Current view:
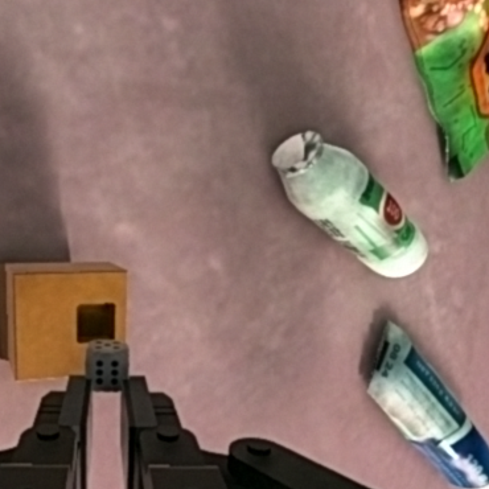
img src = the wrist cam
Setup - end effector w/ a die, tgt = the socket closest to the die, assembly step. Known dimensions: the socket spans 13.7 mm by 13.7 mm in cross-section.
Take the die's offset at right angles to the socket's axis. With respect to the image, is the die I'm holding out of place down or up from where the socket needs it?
down

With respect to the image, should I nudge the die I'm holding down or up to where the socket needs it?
up

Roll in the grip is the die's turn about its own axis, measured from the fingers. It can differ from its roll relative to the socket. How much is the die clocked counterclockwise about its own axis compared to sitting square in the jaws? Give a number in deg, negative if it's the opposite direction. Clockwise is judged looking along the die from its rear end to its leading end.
0

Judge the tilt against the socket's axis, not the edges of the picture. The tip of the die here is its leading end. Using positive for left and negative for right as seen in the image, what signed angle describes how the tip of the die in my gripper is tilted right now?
-16°

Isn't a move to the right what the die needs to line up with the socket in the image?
Yes

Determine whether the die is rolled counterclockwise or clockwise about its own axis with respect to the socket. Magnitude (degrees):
0°
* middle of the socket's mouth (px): (96, 323)
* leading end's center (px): (107, 359)
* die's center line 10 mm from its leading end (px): (107, 369)
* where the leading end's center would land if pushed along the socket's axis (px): (87, 337)
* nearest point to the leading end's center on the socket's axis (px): (116, 342)
